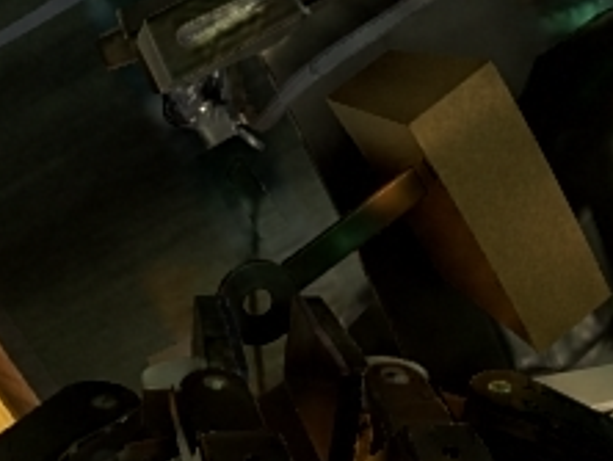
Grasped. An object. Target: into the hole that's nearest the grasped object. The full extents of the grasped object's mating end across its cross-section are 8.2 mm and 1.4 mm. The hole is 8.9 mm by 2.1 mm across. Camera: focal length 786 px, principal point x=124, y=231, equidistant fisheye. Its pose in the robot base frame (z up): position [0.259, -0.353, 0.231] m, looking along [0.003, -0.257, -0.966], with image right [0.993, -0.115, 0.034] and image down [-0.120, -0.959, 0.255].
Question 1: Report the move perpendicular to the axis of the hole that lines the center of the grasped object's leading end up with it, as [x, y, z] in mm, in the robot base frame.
[-0.9, 1.5, 3.3]

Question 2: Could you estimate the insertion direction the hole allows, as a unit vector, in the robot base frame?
[0.86, 0.51, 0.00]

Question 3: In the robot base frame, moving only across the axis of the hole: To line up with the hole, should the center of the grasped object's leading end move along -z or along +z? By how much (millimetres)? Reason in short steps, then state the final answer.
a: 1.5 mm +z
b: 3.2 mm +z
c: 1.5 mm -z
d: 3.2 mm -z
Move toward the bottom of the picture ≈ -0.4 mm, along [0.47, -0.79, 0.39]
Move to the far side ≈ -3.7 mm, along [0.20, -0.33, -0.92]
z: -0.4 × 0.39 + -3.7 × -0.92 = 3.2 mm
Answer: b

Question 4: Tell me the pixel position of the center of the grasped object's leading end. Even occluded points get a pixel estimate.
x=421, y=179

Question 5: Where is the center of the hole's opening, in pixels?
x=429, y=170

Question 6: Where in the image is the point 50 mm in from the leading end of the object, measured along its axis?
x=241, y=316

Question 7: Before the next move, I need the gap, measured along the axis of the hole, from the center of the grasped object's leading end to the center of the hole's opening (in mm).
1.9 mm

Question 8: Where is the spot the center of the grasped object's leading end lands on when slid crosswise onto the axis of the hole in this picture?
x=423, y=175

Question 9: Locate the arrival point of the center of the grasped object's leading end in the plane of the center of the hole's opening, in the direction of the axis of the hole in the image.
x=427, y=173
